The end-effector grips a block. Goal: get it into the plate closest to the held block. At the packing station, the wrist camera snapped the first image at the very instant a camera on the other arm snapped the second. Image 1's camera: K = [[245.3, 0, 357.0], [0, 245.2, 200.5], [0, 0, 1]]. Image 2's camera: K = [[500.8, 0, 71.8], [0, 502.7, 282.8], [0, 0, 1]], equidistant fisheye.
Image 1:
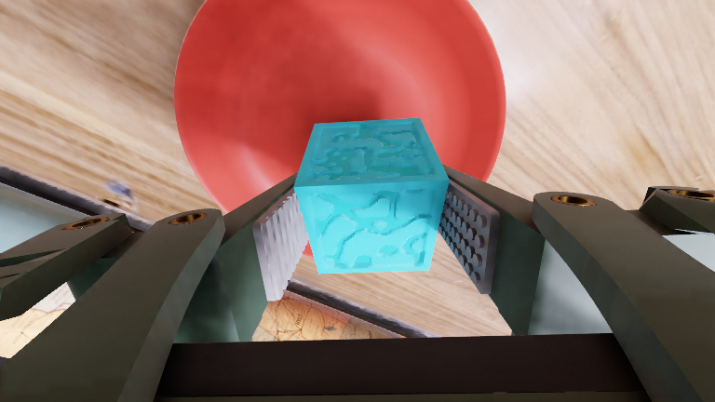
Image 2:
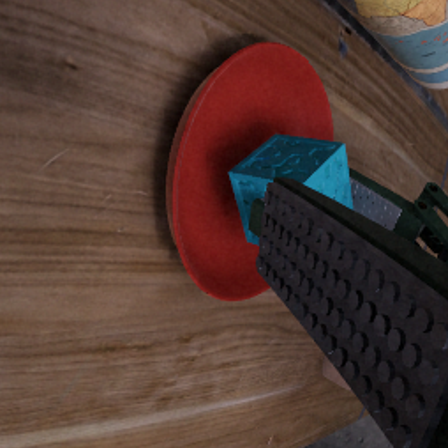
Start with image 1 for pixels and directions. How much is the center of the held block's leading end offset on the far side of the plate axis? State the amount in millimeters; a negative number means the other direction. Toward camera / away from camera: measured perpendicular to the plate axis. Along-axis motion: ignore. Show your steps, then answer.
Image 1: leading end at (368, 165), plate at (343, 160)
Image 2: leading end at (262, 187), plate at (269, 176)
Let g be the gap along the axis, d the offset away from image 1's camera, and s the offset to the right in image 1
s ≈ 14.0 mm
In image 1 it looks 1.0 mm out along the axis: 0.46 g + 0.88 d - 0.1 s = 1.0
In image 2 it looks -3.1 mm out along the axis: 0.83 g - 0.32 d - 0.46 s = -3.1
Solving: g = 4.2 mm, d = 0.5 mm
Answer: 0.5

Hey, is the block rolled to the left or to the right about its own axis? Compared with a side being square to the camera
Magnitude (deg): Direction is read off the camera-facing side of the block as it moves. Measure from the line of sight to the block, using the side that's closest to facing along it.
1 degree right

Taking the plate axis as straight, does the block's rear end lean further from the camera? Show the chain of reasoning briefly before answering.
If it were straight, the block would be seen about 29° from end-on
It's seen about 33° from end-on
Its rear end leans 33 - 29 = 4° further from the camera, so its leading end points nearer to the camera
Answer: yes
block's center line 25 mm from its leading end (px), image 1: (370, 194)
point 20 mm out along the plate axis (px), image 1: (341, 180)
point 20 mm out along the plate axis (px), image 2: (294, 184)
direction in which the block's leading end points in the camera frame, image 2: [-0.52, -0.29, 0.80]
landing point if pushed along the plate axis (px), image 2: (256, 185)
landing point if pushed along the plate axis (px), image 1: (368, 161)

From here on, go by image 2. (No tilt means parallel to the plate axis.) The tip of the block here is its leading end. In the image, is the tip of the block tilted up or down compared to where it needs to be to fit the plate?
down

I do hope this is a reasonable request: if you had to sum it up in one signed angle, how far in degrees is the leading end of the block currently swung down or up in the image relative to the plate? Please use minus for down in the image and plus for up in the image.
-4°
